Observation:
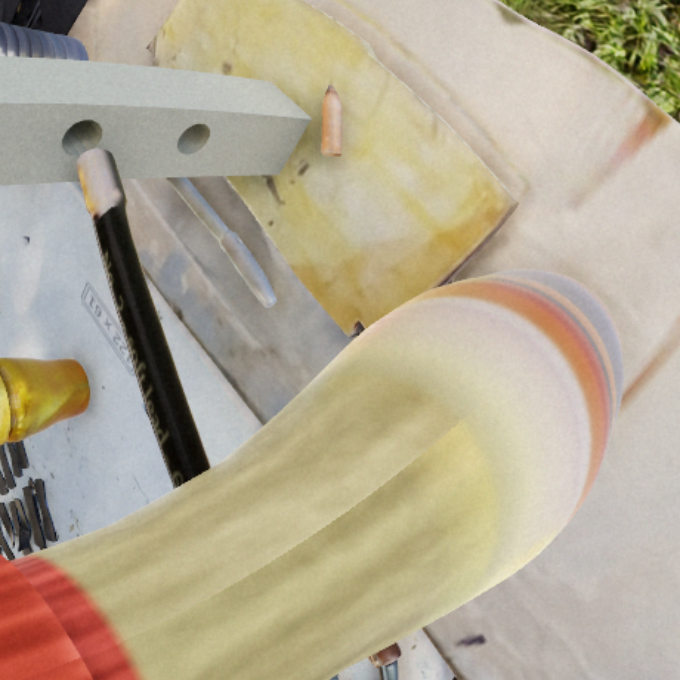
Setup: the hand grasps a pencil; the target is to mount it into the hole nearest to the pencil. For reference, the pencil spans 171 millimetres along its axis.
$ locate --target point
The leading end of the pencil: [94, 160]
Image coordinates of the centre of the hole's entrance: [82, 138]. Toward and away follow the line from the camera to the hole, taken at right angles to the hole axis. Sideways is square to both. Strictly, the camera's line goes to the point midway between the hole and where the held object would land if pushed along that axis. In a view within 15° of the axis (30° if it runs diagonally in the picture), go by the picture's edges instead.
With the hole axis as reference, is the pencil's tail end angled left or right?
Left
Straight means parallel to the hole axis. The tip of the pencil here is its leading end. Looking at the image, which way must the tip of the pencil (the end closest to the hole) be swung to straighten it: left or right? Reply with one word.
left
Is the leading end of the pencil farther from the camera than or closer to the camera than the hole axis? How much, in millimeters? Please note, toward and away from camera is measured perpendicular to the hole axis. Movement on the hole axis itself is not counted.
1.8 mm farther
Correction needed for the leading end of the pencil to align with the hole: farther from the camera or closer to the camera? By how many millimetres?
1.8 mm closer
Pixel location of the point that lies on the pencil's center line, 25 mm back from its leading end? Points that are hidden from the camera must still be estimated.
[114, 221]
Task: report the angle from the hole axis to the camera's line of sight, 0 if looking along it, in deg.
44
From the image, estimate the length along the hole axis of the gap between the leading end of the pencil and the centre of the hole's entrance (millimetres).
9.4
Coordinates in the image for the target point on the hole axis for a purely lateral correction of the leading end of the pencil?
[94, 155]
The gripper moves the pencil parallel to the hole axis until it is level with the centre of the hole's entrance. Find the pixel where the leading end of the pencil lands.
[82, 143]
